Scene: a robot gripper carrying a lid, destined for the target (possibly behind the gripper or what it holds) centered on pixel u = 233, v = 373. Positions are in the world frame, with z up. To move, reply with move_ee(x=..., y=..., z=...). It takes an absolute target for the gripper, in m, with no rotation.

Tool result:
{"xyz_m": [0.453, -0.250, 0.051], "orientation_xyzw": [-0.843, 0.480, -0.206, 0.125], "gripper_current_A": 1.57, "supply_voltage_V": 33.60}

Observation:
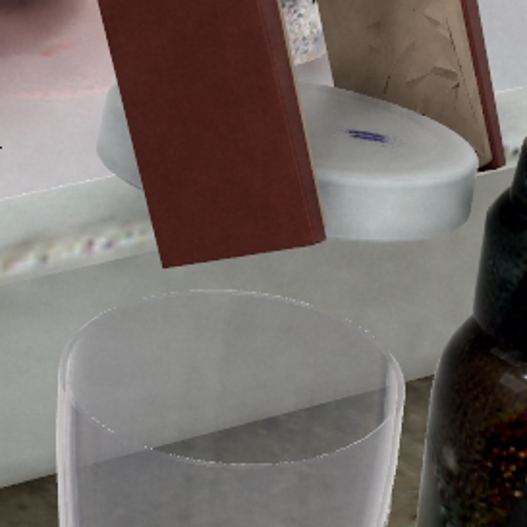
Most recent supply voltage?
33.60 V
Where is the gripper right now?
[0.453, -0.250, 0.051]
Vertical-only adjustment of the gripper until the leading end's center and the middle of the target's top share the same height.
move_ee(x=0.453, y=-0.250, z=0.024)
